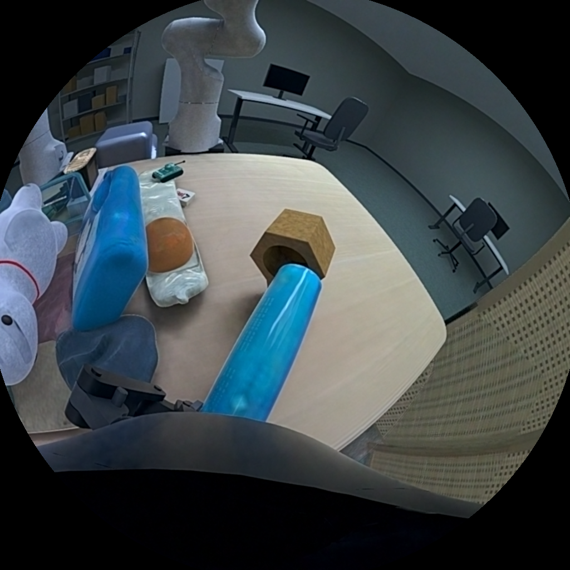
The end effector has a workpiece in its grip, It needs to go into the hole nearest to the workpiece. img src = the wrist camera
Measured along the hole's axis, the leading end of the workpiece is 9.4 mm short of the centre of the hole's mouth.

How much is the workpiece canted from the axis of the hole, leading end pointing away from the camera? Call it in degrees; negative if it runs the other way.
-6.4
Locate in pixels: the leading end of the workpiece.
(300, 279)
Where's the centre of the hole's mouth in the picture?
(285, 265)
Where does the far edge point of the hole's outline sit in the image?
(278, 279)
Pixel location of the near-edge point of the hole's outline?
(293, 249)
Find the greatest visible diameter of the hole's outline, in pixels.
50
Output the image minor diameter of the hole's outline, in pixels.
34
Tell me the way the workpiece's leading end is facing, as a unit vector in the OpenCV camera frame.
[0.40, -0.76, 0.52]
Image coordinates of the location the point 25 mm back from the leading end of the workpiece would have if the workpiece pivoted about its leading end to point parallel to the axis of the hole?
(290, 299)
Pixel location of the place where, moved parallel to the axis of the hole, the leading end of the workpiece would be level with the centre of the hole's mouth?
(303, 273)
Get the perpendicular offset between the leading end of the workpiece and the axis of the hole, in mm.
19.1
